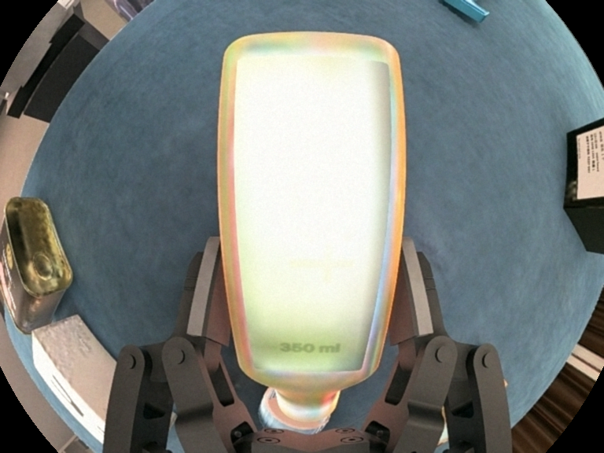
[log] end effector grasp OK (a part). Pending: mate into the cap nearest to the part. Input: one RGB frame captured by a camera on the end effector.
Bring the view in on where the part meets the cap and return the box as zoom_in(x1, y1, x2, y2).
zoom_in(180, 133, 500, 453)
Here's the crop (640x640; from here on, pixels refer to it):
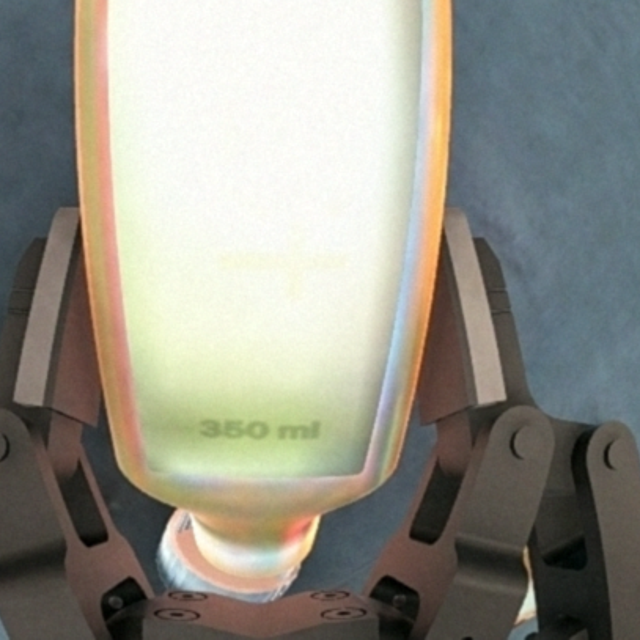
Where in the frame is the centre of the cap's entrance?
(236, 540)
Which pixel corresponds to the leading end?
(254, 531)
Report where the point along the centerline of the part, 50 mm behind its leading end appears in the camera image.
(258, 400)
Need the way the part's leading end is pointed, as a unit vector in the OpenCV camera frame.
[0.00, 0.98, 0.20]
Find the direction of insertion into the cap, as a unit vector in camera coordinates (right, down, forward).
[-0.33, 0.94, 0.05]
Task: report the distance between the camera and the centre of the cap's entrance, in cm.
14.6 cm
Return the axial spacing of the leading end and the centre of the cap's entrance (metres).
0.0075 m
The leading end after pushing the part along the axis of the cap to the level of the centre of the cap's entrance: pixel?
(245, 546)
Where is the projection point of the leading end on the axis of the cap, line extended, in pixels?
(245, 525)
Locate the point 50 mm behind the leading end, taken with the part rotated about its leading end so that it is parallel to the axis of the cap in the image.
(326, 391)
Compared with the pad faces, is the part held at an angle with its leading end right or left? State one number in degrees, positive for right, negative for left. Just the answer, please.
-0.3
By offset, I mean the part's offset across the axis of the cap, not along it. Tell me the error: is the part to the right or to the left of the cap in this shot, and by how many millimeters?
To the right, 3.1 millimeters
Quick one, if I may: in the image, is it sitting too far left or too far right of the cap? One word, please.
right
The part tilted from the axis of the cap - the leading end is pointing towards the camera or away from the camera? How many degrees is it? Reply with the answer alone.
away, 14.7°
